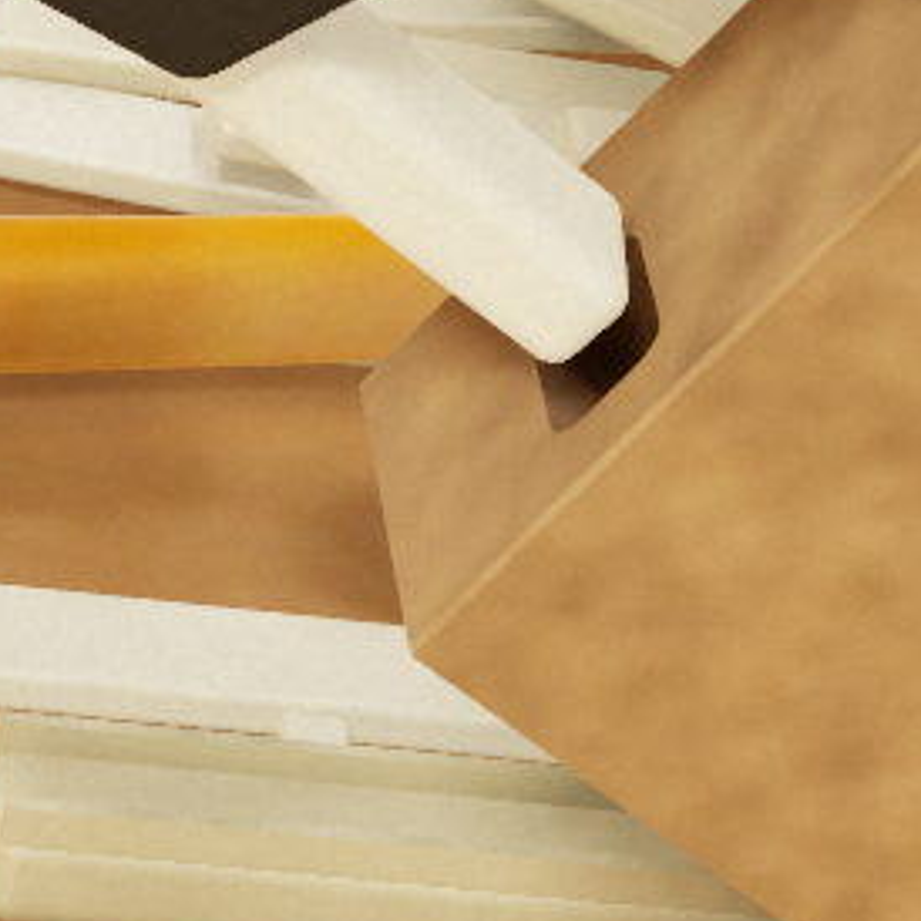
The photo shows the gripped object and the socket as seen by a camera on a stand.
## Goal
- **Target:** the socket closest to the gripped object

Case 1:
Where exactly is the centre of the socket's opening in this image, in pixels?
[594, 333]
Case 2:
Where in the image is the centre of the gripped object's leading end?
[594, 290]
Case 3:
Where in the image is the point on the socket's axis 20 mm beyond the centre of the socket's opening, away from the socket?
[350, 149]
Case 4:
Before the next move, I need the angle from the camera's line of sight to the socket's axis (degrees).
64
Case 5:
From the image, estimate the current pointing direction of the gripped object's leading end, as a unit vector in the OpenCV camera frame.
[0.69, 0.58, 0.44]
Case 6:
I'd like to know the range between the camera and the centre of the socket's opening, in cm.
45.1 cm
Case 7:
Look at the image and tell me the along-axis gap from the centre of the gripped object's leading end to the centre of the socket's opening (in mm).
1.4
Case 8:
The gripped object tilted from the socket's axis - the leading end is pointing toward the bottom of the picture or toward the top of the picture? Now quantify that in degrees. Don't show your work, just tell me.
0°
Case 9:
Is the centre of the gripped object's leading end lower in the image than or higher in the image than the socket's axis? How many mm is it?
2.0 mm higher
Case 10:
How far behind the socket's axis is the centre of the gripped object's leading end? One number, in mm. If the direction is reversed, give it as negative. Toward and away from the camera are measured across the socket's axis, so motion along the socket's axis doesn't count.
0.8
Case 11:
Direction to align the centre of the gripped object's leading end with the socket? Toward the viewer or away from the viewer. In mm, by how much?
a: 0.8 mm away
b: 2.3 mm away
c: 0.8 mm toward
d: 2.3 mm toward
c
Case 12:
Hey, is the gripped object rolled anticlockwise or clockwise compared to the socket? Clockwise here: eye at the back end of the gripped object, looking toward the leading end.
Clockwise
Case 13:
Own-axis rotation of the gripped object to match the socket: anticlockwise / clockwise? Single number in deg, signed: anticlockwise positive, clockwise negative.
6
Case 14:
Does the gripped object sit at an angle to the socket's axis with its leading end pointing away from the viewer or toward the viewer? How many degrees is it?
1° away
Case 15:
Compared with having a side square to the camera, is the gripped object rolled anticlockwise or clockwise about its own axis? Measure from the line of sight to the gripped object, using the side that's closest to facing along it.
Clockwise
